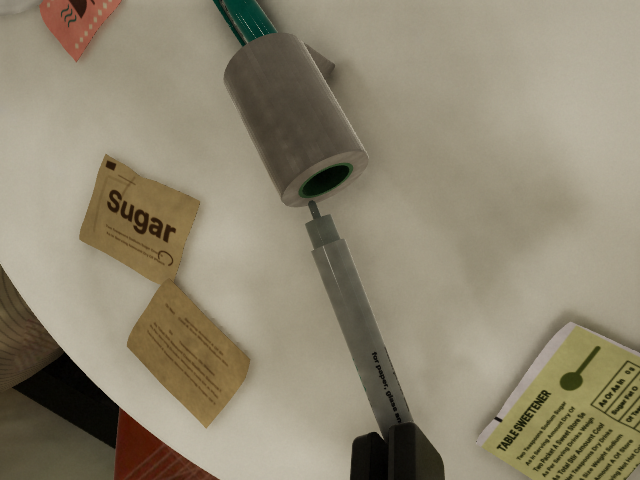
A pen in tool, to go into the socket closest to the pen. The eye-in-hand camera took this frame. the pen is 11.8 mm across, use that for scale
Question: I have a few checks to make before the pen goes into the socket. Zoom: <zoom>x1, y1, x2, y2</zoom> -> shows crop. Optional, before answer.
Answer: <zoom>210, 120, 420, 330</zoom>
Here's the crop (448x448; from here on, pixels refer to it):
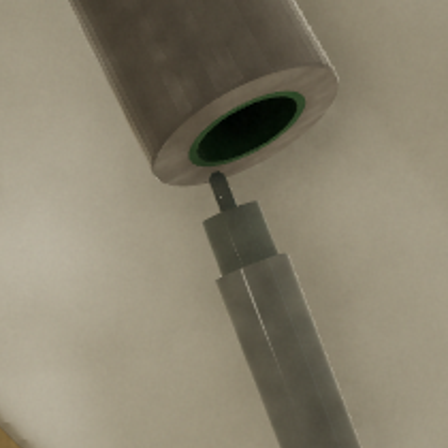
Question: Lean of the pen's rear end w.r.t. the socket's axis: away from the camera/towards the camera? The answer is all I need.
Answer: Away
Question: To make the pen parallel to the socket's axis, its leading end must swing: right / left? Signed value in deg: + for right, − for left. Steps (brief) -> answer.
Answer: Leading end at (214, 171)
30 mm back along its center line: (286, 358)
If it were straight, that would be at (305, 347)
The difference has a component of 23.7 px left
At about 6.87 px/mm, that's 23.7 / 6.87 = 3.4 mm
Its rear end leans asin(3.4 / 30) = 7° that way, so its leading end points right
Answer: -7
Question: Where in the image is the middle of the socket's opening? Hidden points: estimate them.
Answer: (247, 130)
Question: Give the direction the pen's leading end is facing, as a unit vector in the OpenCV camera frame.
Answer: [-0.36, -0.93, 0.07]
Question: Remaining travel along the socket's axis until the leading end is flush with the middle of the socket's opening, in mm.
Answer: 2.6 mm
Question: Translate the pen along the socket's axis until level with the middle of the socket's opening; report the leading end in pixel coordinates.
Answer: (207, 157)
